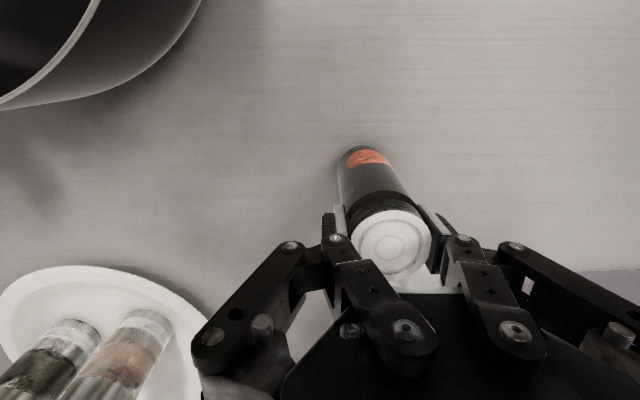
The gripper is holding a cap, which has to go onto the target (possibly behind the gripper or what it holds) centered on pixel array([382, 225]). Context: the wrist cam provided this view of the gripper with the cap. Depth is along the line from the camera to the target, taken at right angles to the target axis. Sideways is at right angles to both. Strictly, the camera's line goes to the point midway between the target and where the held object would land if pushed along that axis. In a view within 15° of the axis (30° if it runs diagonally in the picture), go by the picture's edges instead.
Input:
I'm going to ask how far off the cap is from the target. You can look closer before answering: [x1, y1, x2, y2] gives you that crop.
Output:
[320, 160, 460, 300]
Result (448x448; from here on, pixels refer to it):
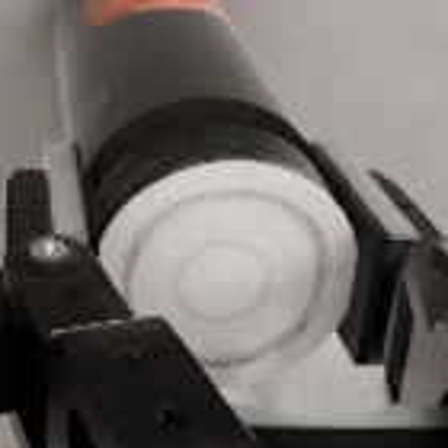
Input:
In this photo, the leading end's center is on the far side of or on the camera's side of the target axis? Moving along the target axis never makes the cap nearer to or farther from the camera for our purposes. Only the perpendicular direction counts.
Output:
far side
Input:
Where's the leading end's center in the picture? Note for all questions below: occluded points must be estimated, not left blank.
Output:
[205, 237]
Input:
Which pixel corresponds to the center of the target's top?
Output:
[199, 210]
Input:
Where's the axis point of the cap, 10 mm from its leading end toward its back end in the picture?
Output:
[219, 272]
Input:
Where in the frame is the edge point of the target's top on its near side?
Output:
[161, 104]
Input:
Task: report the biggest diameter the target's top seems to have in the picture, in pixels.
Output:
250 px
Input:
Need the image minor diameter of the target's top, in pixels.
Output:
212 px
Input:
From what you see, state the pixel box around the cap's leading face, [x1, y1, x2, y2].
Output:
[81, 124, 331, 337]
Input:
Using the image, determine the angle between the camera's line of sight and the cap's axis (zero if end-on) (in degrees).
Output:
34°
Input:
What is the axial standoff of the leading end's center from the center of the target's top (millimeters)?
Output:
2.5 mm
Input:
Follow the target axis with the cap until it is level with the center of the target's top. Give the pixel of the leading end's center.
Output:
[203, 228]
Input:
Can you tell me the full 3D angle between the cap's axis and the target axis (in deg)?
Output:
1°
